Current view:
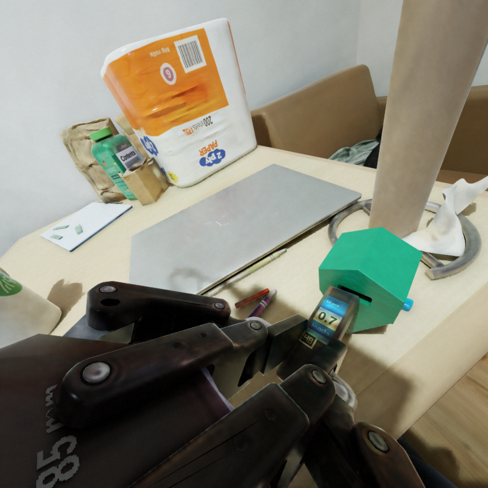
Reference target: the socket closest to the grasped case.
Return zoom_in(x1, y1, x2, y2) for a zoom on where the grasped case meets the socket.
zoom_in(270, 240, 400, 370)
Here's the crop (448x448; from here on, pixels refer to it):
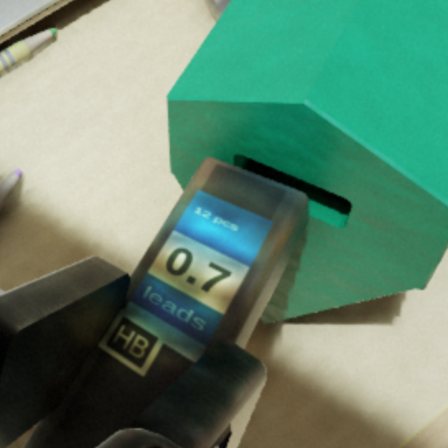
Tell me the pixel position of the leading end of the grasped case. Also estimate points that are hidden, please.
[257, 184]
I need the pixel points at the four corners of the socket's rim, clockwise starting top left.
[234, 151], [353, 201], [344, 230], [232, 180]
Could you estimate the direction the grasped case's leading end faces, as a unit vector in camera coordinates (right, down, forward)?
[0.65, -0.65, 0.40]
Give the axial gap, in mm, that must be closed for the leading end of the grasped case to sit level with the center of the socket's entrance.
0.8 mm
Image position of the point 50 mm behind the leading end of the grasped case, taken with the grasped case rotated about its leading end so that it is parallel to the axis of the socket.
[126, 422]
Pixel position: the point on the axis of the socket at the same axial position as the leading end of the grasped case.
[286, 193]
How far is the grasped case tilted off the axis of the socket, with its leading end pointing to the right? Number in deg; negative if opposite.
1
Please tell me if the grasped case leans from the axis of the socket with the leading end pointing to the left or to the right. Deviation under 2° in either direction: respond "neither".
neither
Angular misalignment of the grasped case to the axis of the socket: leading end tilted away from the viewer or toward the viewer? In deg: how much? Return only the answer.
Toward, 1°
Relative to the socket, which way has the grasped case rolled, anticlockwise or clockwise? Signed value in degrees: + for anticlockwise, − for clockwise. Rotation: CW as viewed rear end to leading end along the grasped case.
7
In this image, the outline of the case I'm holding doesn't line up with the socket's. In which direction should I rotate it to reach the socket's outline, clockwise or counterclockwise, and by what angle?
Clockwise, 7°.
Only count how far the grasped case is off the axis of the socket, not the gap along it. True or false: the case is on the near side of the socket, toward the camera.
False
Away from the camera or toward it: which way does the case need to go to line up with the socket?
toward
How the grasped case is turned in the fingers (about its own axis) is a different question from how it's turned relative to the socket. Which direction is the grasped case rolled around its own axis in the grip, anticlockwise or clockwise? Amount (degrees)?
Anticlockwise, 6°
